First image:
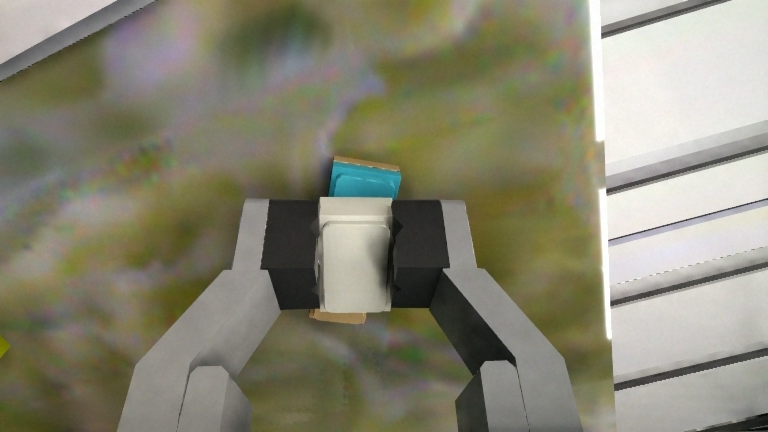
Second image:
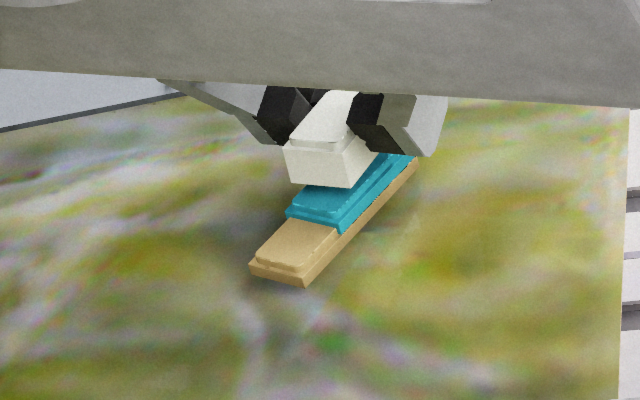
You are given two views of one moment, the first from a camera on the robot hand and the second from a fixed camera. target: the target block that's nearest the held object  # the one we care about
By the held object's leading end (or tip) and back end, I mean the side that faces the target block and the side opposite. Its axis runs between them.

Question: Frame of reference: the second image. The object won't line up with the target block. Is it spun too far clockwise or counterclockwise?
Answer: It's spun 9° too far counterclockwise.

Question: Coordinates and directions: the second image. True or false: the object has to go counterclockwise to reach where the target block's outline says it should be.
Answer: False.

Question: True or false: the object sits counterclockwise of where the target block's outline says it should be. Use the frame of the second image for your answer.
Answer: True.

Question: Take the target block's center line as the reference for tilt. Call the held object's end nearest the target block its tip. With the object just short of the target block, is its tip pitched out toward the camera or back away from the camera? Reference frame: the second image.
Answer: Out toward the camera

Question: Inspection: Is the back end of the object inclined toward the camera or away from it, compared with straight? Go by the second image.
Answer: The back end is inclined 3° away from the camera.

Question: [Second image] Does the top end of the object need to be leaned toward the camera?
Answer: Yes

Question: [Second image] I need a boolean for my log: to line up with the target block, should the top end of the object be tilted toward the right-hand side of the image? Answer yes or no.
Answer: no
